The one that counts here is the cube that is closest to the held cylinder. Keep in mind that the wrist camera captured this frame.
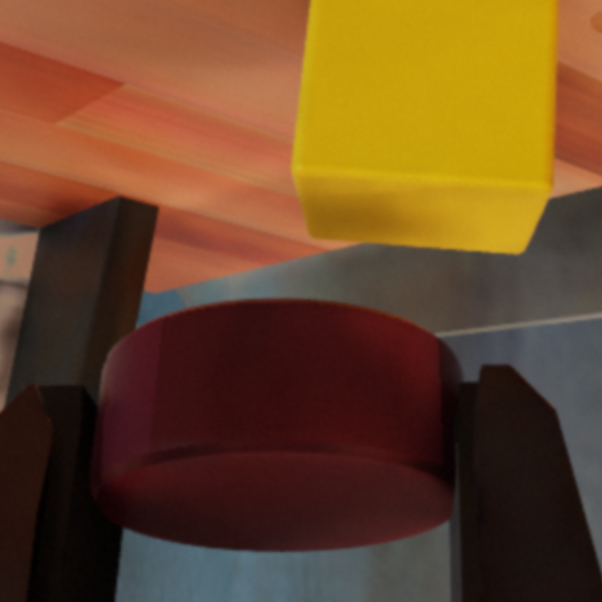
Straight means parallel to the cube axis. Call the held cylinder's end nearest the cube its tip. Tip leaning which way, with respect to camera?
Away from the camera.
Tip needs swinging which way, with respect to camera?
Toward the camera.
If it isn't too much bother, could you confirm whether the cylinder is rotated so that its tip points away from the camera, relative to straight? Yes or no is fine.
Yes
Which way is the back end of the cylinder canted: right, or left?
It's canted right.
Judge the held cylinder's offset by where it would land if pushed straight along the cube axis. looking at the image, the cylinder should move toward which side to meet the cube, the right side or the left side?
the right side
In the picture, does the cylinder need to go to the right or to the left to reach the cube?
It needs to go to the right.
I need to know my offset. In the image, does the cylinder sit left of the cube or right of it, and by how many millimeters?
Left of it, 14.4 mm
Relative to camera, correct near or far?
Near
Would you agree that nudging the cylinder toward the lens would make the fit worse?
No
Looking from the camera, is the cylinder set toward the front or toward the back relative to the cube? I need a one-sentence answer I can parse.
It is set toward the back.
